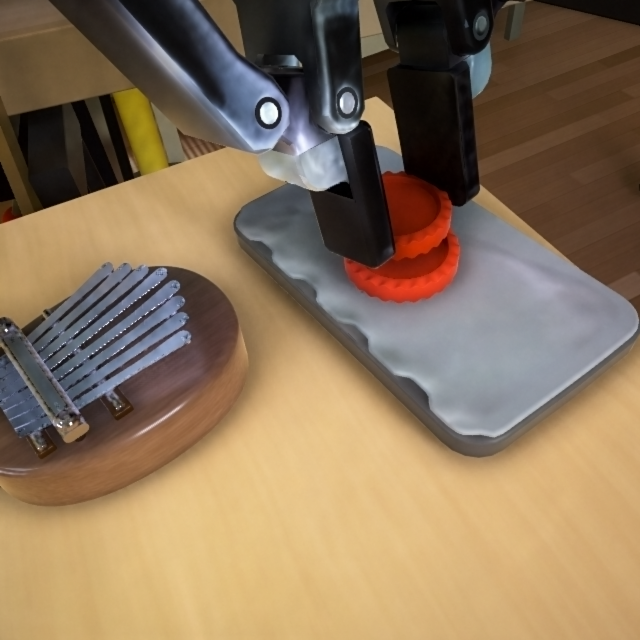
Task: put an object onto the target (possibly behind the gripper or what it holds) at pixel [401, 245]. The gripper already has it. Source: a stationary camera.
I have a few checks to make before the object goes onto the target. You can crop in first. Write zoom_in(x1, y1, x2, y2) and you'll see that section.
zoom_in(270, 120, 530, 380)
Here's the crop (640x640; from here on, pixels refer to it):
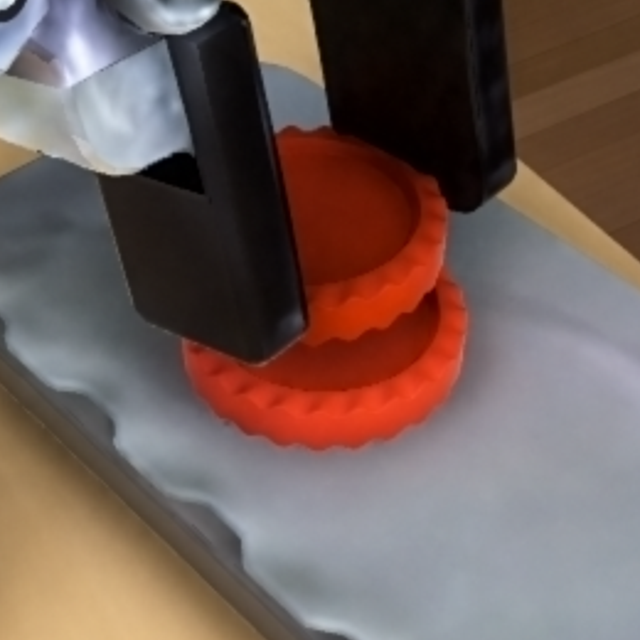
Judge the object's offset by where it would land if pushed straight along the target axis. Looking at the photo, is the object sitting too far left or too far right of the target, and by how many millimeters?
Too far left, 2.7 mm
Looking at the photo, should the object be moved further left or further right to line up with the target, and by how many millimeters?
Further right, 2.7 mm
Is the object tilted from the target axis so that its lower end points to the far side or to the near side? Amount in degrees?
1° to the near side
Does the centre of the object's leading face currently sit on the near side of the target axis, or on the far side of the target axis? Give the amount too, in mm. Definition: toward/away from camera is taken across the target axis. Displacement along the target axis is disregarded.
6.6 mm to the far side
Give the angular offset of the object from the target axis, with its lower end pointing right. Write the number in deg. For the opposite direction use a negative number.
1
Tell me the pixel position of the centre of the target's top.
(323, 307)
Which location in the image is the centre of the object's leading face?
(301, 252)
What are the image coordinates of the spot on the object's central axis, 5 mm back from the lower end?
(301, 217)
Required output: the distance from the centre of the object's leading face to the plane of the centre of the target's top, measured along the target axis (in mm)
2.4
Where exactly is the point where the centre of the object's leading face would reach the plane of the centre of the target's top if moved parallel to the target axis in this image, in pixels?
(300, 268)
